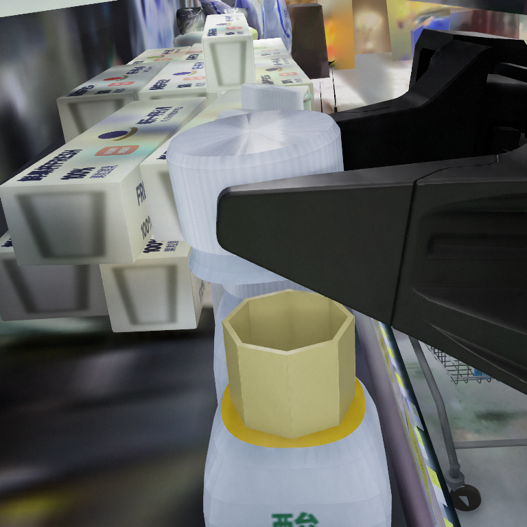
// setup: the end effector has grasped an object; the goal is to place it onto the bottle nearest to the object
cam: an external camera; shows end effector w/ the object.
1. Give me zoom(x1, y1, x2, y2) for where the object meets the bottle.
zoom(150, 50, 470, 370)
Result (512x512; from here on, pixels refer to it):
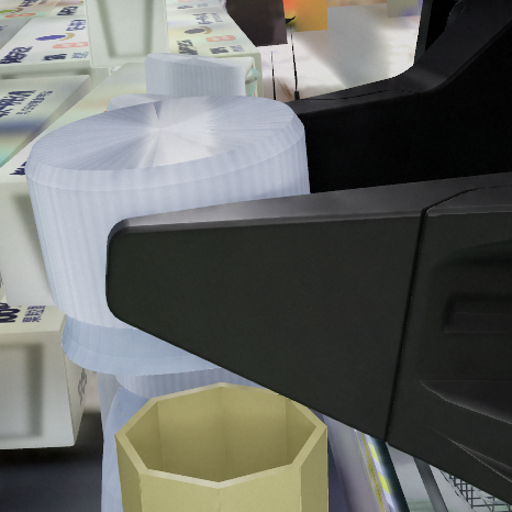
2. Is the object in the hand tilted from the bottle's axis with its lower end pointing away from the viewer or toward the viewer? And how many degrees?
1.4° away
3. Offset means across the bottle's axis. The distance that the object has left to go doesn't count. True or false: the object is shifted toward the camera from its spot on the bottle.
False
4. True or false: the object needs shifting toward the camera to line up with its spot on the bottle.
True
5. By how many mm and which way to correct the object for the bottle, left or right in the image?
3 mm right
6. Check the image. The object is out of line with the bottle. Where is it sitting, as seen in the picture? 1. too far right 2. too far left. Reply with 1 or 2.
2
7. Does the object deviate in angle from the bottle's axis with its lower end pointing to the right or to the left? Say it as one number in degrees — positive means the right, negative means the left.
4.0
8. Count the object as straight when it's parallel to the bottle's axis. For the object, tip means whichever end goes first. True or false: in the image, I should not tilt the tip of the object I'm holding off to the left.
False
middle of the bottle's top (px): (220, 430)
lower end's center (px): (188, 312)
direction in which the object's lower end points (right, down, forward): [0.14, 0.89, 0.43]
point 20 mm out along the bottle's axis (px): (212, 305)
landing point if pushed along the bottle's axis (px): (197, 428)
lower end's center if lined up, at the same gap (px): (212, 313)
